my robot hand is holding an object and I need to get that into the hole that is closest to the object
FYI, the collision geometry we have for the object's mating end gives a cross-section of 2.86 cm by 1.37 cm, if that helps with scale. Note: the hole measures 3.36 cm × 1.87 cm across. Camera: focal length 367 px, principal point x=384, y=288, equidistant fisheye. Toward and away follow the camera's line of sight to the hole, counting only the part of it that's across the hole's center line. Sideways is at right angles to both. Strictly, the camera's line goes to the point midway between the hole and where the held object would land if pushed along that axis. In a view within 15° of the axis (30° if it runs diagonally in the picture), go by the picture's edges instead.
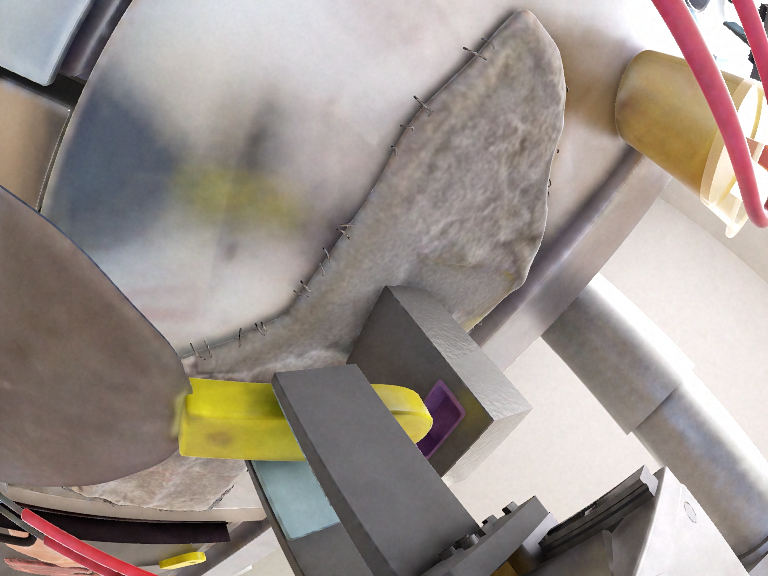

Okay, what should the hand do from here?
Swing the object's tail end 6° toward the bottom of the picture, pivoting on its leading end. Shift the object 0.71 cm further from the camera. Then guide it straight in.
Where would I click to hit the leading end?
x=420, y=421
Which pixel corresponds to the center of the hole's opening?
x=432, y=422
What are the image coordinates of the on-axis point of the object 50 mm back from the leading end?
x=312, y=424
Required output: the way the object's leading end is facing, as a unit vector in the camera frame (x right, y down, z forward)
[0.80, 0.19, 0.57]
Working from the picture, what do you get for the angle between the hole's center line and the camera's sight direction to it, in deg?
47°
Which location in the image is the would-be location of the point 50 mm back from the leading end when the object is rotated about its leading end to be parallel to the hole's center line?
x=312, y=439
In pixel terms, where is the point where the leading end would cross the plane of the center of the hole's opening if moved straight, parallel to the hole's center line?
x=442, y=417
